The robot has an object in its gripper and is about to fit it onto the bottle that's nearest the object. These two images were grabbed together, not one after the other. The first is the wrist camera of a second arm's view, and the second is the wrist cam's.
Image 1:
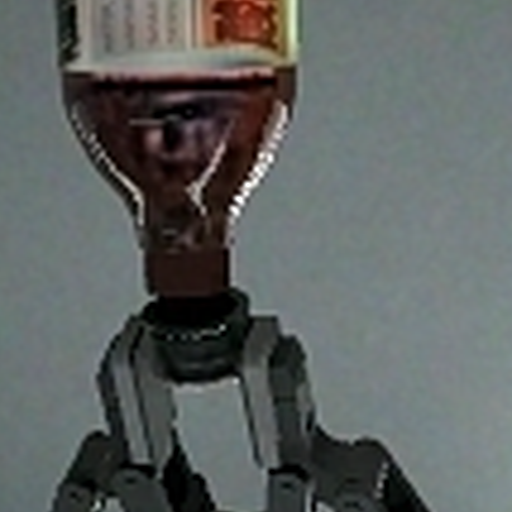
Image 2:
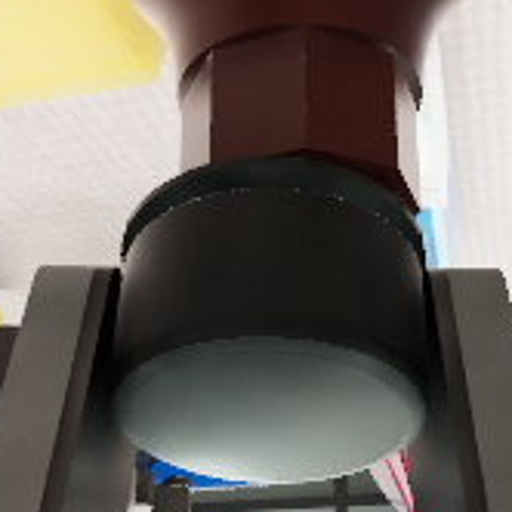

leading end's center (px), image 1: [195, 308]
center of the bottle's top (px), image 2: [300, 211]
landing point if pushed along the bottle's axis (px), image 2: [273, 219]
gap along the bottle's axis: 4.7 mm
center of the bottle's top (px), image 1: [187, 289]
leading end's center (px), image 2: [274, 262]
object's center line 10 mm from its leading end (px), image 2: [271, 348]
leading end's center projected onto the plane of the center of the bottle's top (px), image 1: [195, 290]
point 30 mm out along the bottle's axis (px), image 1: [191, 396]
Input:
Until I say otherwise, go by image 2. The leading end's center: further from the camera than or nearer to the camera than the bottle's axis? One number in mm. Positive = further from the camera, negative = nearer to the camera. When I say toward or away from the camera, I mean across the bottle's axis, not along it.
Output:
1.7
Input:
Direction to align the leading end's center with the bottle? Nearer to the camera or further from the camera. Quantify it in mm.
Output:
1.7 mm nearer
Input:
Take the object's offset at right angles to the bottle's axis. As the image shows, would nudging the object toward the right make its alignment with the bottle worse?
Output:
No
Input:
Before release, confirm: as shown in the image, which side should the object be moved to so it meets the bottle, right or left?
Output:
Right
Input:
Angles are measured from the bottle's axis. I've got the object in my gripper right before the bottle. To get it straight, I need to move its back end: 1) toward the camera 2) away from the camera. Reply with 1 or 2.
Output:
2
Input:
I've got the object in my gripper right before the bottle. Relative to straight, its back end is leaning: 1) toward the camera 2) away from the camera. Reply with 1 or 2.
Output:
1
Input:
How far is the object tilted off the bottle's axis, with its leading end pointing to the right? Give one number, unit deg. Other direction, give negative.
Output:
1
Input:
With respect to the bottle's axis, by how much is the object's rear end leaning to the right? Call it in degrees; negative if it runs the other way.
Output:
-1
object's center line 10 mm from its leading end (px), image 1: [200, 341]
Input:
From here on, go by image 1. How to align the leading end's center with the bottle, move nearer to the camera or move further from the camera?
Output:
further
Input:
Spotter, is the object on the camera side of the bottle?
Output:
Yes
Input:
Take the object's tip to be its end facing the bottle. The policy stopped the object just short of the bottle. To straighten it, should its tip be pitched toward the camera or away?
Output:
Its tip should be pitched away from the camera.
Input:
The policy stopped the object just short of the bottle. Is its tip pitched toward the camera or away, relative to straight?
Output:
Its tip is pitched toward the camera.
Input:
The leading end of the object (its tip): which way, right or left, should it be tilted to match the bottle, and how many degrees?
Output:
Right, 5°
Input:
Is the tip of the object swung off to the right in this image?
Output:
No.
